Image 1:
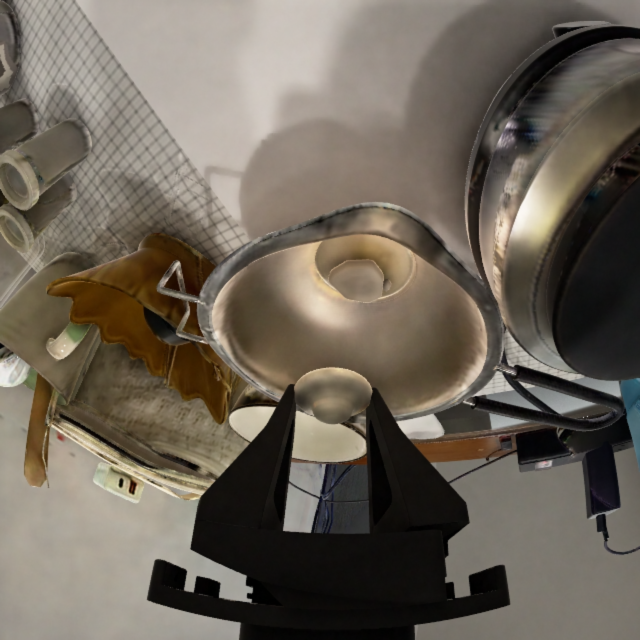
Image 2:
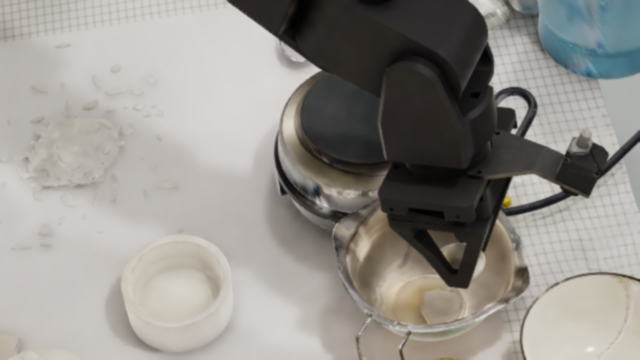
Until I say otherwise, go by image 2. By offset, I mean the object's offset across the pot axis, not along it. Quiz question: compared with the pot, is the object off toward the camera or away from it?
Toward it
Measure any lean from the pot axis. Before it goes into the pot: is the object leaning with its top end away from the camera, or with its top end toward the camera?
away
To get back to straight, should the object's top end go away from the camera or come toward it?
Toward
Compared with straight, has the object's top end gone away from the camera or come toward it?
Away
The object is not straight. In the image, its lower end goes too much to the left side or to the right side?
right
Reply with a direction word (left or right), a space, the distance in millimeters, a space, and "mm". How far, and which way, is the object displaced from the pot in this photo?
right 19.6 mm
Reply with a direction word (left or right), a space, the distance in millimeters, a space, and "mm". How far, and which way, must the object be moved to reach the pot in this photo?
left 19.6 mm
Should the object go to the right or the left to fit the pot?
It should go to the left.
